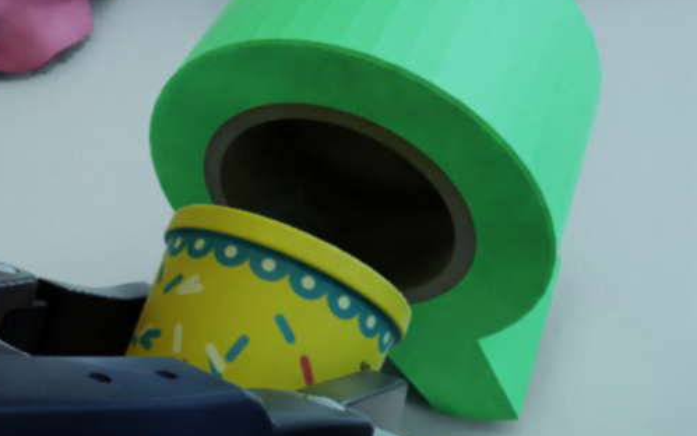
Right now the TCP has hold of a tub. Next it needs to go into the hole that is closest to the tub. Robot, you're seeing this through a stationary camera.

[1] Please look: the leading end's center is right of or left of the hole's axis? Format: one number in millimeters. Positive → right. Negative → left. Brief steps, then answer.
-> Leading end at (287, 266), hole at (330, 211)
Gap along the axis ≈ 16.9 mm
Pushed straight in, it lands at (320, 204)
Its miss has a component of 12.2 px left
Scale that way ≈ 5.16 px/mm
Offset = 12.2 / 5.16 = 2.4 mm
Final answer: -2.4

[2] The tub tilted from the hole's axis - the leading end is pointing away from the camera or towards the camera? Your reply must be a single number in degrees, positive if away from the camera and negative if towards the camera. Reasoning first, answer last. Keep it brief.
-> If it were straight, the tub would be seen about 56° from end-on
It's seen about 74° from end-on
Its tail end leans 74 - 56 = 18° away from the camera, so its leading end points towards the camera
Final answer: -18
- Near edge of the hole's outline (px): (370, 136)
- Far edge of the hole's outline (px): (298, 272)
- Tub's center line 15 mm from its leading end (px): (255, 340)
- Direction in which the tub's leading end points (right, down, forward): [0.43, -0.84, 0.34]
